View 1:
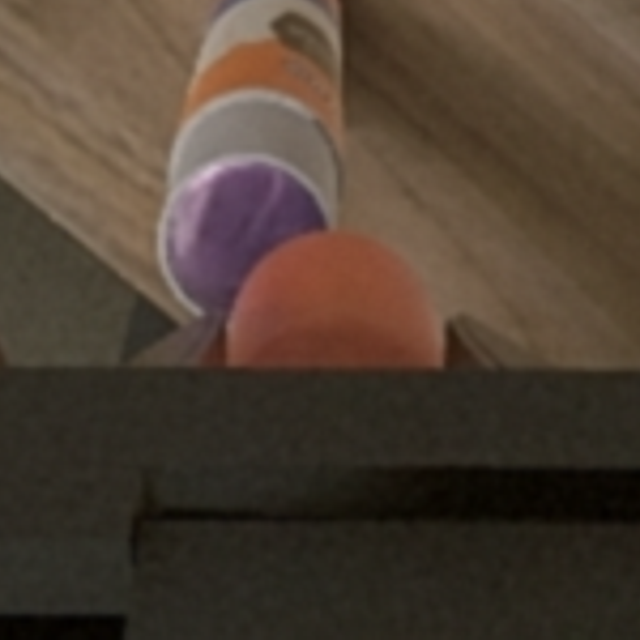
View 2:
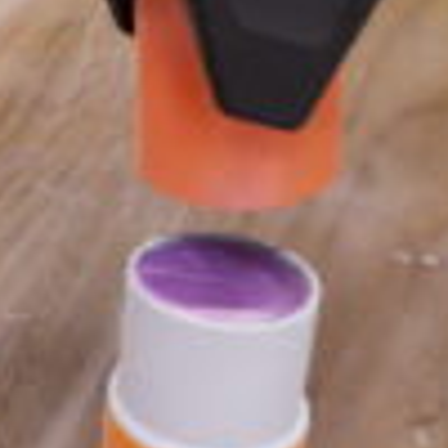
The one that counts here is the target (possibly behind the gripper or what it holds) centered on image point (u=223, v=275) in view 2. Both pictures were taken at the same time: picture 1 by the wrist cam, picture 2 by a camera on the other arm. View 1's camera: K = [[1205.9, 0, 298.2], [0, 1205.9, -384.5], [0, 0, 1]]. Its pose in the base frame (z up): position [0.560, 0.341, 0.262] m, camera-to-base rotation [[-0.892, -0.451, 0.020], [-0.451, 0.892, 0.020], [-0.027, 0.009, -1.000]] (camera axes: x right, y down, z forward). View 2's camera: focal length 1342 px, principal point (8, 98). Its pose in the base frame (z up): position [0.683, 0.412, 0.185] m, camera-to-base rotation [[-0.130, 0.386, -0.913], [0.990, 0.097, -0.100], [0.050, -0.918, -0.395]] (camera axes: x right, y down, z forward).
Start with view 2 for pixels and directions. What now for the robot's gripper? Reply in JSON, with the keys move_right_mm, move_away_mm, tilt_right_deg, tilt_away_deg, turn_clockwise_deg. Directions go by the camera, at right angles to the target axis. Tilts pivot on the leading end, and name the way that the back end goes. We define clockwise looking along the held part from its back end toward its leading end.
{"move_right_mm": 0.1, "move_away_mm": -13.9, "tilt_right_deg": 6, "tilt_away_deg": 3, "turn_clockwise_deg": 0}
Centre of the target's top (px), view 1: (246, 243)
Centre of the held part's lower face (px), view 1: (333, 339)
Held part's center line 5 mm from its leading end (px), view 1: (334, 359)
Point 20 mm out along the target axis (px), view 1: (235, 330)
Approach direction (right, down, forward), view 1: [0.03, -0.01, 1.00]
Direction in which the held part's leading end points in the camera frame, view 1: [0.02, 0.10, 0.99]
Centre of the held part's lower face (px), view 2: (237, 161)
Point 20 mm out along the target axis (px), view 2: (241, 134)
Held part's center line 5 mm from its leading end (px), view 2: (237, 128)
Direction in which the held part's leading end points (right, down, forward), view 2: [0.06, 0.91, 0.42]
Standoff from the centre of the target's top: 10 mm
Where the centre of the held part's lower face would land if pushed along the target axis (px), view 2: (228, 225)
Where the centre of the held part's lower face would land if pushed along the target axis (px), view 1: (333, 296)
